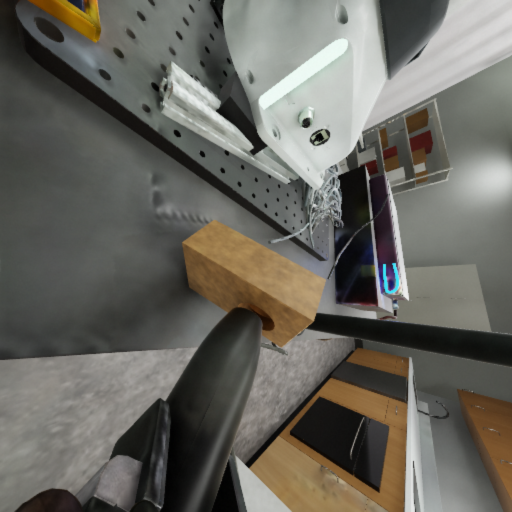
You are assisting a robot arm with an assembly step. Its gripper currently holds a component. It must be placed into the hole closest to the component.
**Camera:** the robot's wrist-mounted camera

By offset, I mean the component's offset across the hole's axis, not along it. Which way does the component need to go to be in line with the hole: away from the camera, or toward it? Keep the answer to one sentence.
It needs to go away from the camera.
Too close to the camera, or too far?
Too close.
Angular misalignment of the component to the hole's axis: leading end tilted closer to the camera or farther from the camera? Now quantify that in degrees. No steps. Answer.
farther, 2°
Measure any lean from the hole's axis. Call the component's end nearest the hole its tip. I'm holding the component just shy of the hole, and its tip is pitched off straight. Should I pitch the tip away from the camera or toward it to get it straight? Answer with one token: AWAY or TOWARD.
TOWARD
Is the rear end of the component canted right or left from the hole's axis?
right
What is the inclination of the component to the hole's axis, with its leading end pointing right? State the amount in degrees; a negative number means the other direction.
-7
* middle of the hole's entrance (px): (255, 317)
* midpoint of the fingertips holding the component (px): (180, 446)
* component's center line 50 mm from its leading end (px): (209, 397)
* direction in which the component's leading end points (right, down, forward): [0.36, -0.62, 0.69]
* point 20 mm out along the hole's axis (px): (241, 341)
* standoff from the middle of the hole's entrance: 4.3 mm
